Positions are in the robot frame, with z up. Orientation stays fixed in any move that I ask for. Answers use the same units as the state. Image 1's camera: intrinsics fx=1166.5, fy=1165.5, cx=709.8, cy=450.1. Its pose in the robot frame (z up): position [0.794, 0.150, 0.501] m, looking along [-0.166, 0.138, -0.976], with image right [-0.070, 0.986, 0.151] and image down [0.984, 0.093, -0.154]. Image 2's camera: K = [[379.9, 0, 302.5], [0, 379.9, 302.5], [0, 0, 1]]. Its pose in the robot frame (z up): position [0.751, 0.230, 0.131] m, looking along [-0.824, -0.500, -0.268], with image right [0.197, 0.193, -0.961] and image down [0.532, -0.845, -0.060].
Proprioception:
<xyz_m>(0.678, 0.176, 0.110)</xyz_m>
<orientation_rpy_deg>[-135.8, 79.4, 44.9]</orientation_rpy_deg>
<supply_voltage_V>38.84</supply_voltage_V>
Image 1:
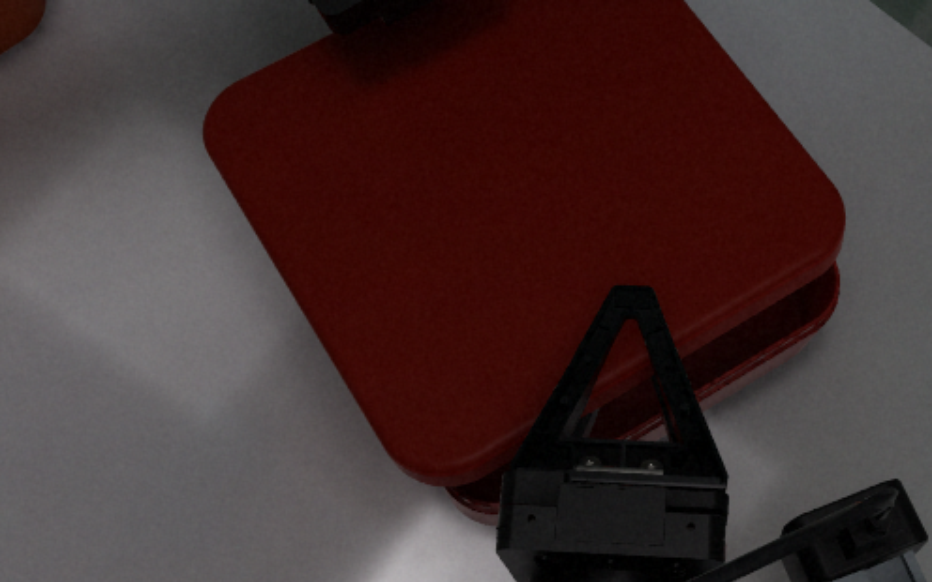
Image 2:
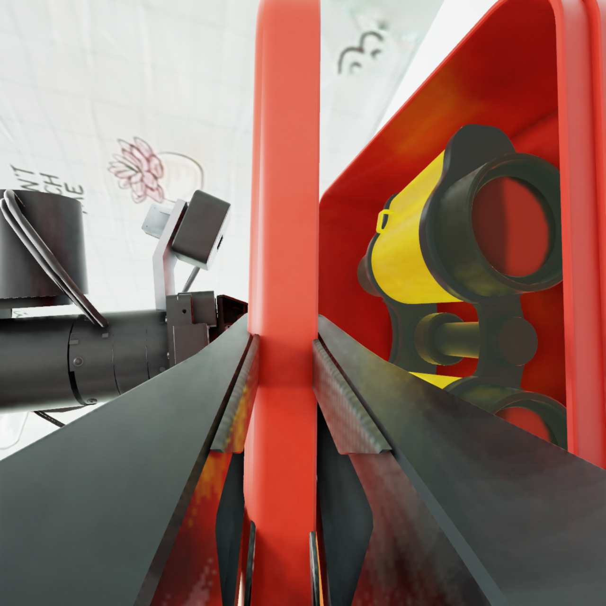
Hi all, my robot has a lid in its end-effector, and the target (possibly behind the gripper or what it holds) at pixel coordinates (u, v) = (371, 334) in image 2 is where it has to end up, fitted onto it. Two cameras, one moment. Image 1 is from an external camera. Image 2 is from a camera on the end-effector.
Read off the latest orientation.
[-135.8, 79.4, 44.9]
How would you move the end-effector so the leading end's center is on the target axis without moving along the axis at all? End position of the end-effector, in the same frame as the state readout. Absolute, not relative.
(0.679, 0.188, 0.110)
